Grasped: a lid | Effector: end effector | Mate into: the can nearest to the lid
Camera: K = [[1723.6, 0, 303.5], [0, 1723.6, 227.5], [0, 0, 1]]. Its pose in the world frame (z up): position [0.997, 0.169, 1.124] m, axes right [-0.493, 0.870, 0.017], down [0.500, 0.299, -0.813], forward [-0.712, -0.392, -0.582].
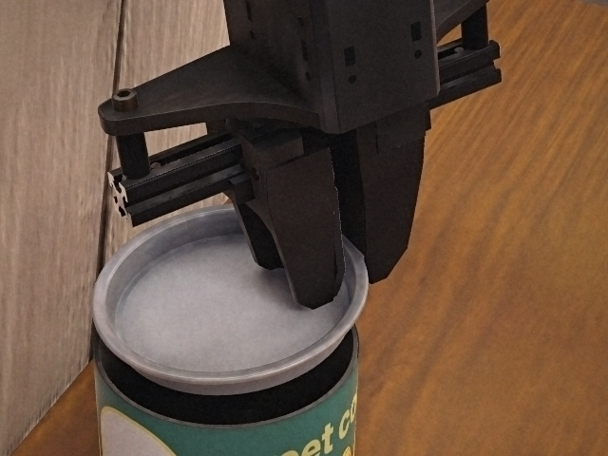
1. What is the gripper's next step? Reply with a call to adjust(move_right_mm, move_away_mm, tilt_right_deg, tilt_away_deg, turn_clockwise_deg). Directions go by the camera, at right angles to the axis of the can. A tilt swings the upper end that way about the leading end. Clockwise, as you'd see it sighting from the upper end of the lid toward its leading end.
adjust(-1.7, -4.3, 6, 2, 0)

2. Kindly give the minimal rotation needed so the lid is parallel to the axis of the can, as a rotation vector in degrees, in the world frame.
[-4, -5, 0]

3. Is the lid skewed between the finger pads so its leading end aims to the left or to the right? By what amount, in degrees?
Right, 1 degree

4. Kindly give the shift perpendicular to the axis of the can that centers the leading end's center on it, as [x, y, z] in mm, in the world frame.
[4.5, 0.9, 0.0]

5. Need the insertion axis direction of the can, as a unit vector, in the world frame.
[0.00, 0.00, -1.00]

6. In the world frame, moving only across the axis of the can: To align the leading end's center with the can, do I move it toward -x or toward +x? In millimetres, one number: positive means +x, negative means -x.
4.5
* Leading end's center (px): [233, 312]
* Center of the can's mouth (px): [226, 341]
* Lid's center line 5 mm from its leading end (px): [230, 297]
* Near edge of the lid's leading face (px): [234, 396]
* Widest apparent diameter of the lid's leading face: 243 px
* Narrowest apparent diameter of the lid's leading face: 156 px
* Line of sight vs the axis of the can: 51 degrees
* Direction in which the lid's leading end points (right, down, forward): [0.08, 0.79, 0.61]
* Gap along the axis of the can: 5.6 mm
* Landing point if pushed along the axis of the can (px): [233, 330]
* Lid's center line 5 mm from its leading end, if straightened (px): [232, 296]
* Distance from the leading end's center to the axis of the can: 4.6 mm
